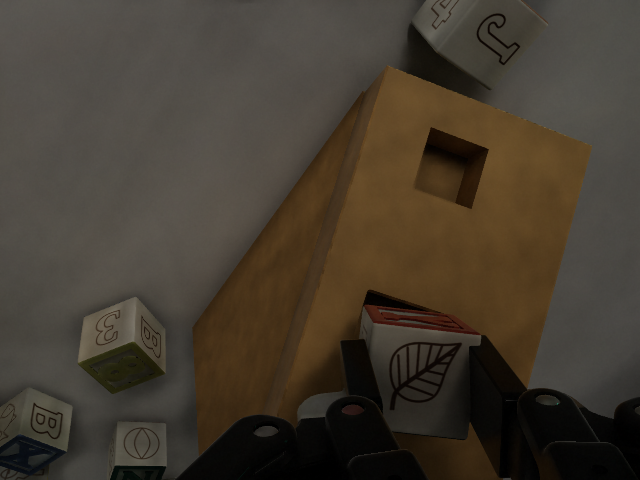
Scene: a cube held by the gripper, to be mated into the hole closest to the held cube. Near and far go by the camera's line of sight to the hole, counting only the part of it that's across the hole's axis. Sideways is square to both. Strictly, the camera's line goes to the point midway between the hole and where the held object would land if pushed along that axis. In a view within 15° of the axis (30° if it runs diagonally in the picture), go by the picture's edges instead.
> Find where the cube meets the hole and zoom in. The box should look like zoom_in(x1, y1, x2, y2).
zoom_in(270, 250, 490, 470)
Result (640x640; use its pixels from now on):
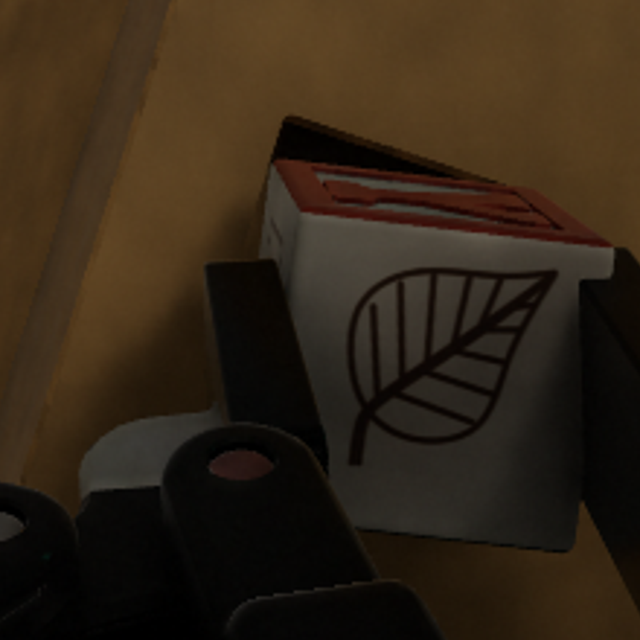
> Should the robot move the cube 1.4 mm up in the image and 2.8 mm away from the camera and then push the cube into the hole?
Not yet. Tilt the cube's tail end 9.4° up in the image and 6.3° away from the camera, pivoting on its leading end. Twist it 11.6° clockwise, as seen from its tail end. Then make that move, and guide it straight in.
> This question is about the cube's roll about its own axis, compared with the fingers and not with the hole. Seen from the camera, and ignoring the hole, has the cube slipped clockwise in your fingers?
Yes
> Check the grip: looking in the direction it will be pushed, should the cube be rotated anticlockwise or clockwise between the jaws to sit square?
It should be rotated anticlockwise between the jaws.
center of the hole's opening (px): (372, 286)
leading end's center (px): (388, 305)
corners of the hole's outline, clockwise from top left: (284, 111), (535, 194), (459, 459), (201, 381)
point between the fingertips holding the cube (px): (412, 351)
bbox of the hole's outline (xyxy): [201, 111, 535, 459]
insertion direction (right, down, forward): [-0.18, 0.06, 0.98]
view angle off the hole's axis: 19.0°
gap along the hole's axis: 15.5 mm
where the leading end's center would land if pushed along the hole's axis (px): (347, 288)
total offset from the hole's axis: 3.1 mm
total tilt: 11.3°
